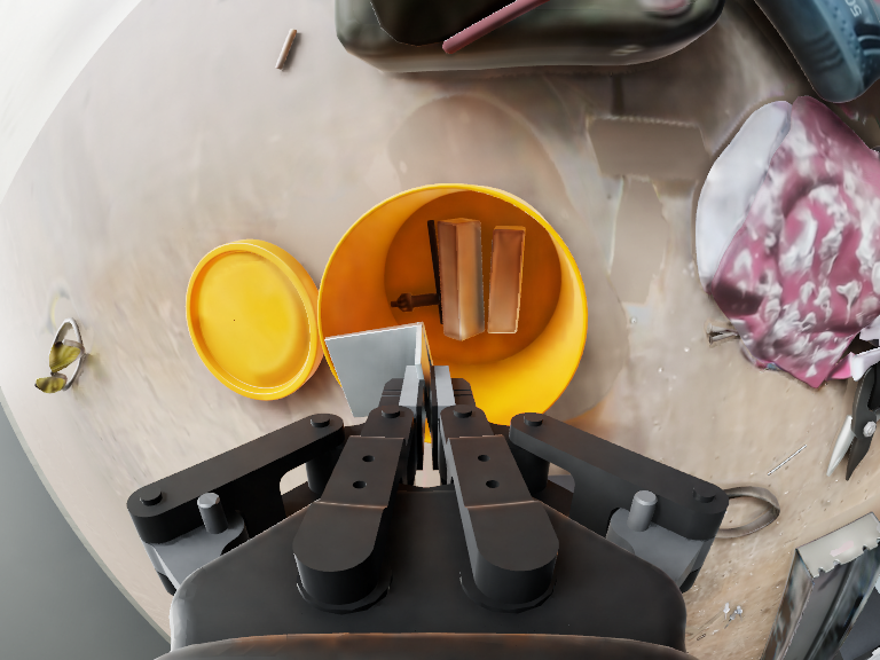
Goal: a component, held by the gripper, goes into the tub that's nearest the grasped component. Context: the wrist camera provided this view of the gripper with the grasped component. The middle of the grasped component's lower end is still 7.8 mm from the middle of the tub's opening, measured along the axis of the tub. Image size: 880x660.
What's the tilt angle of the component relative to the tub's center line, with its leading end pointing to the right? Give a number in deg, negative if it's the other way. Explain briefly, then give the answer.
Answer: Leading end at [385, 372]
20 mm back along its center line: [380, 397]
If it were straight, that would be at [369, 394]
The difference has a component of 10.4 px to the right
At about 2.53 px/mm, that's 10.4 / 2.53 = 4.1 mm
Its back end leans asin(4.1 / 20) = 12° that way, so its leading end points to the left
So: -12
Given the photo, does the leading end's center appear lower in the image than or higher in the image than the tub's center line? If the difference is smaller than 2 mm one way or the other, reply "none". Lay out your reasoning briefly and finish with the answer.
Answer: Leading end at [385, 372], tub at [446, 327]
Gap along the axis ≈ 7.8 mm
Pushed straight in, it lands at [391, 365]
Its miss has a component of 41.7 px toward the bottom of the picture
Scale that way ≈ 2.23 px/mm
Offset = 41.7 / 2.23 = 18.7 mm
So: Lower
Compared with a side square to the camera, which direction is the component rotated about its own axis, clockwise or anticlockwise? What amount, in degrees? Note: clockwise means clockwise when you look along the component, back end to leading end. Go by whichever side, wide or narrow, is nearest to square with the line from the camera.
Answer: 25° anticlockwise
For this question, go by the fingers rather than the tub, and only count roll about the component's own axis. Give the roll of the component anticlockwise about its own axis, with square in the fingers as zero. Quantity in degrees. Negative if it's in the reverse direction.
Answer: 12
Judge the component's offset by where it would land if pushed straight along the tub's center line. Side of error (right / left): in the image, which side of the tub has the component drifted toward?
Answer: Left
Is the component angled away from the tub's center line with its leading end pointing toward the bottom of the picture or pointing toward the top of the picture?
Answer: Up
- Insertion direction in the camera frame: [0.20, -0.33, 0.92]
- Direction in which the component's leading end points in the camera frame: [-0.01, -0.39, 0.92]
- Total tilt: 12°
